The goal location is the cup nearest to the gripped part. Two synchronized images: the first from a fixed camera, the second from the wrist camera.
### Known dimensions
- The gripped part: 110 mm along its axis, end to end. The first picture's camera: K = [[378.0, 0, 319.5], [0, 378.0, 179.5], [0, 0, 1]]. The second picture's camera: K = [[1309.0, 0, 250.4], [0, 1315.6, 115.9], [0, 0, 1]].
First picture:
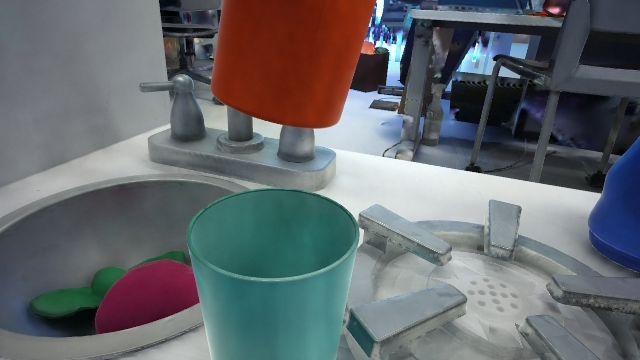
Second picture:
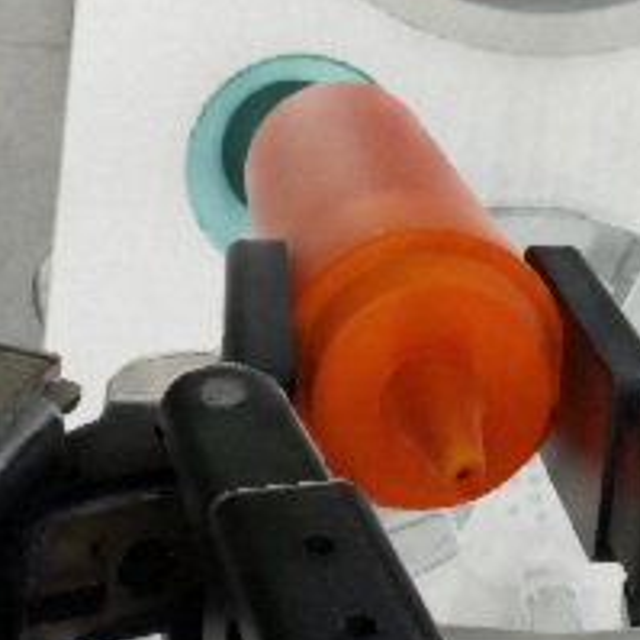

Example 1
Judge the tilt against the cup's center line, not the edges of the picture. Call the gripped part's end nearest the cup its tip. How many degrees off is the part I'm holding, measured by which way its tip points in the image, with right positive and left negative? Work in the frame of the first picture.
-12°
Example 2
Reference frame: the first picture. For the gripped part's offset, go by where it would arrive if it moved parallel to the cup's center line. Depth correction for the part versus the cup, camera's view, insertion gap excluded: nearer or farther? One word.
nearer
